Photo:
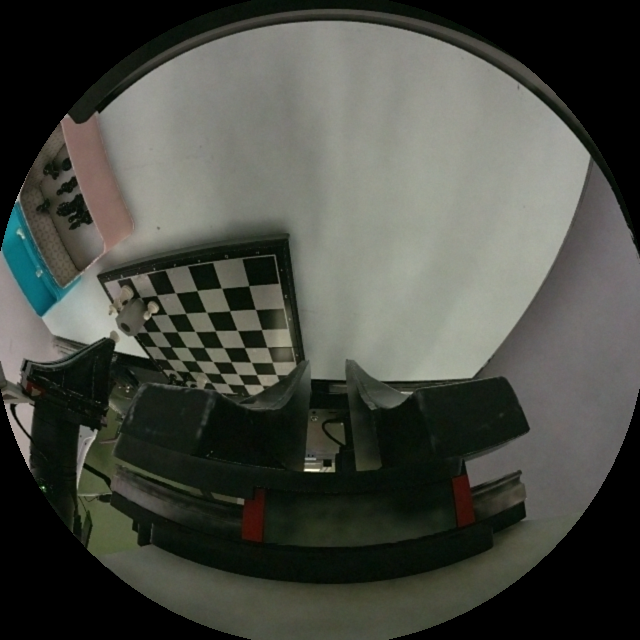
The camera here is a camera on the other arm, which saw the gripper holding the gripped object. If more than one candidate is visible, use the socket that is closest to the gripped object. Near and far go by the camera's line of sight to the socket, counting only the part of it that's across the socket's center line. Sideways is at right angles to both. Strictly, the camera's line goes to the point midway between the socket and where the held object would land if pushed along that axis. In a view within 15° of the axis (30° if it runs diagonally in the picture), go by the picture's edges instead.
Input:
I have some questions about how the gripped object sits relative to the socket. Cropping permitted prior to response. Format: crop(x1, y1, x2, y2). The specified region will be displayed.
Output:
crop(80, 280, 180, 380)
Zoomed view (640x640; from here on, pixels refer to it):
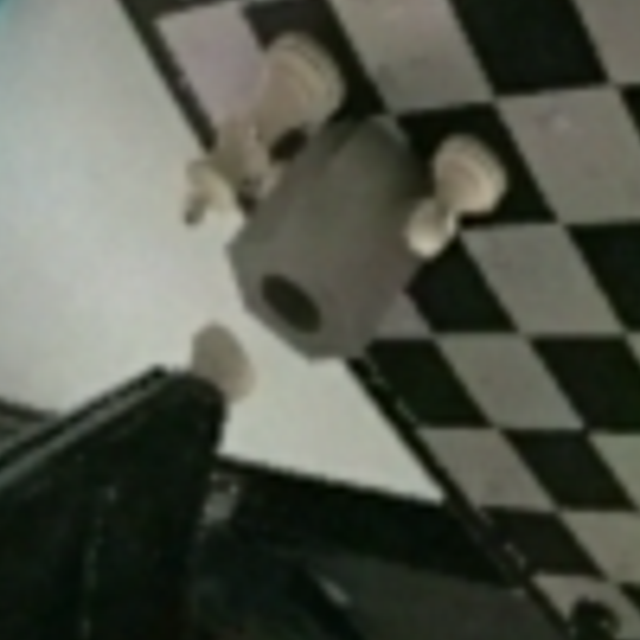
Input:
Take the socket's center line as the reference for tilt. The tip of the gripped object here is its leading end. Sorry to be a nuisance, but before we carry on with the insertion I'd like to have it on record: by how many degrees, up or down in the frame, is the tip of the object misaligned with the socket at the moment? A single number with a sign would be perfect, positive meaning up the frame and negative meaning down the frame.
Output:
-17°
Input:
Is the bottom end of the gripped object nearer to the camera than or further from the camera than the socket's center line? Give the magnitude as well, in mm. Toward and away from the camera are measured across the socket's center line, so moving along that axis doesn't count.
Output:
Hard to tell from this view: somewhere between 3.0 mm nearer and 9.0 mm further. A closer look or another angle would help.
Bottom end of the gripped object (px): [231, 357]
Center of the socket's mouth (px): [290, 304]
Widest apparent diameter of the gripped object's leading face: 82 px
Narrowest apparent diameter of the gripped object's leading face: 32 px
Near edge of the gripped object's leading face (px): [241, 342]
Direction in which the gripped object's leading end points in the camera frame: [0.12, -0.45, 0.89]
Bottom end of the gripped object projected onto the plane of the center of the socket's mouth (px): [276, 291]
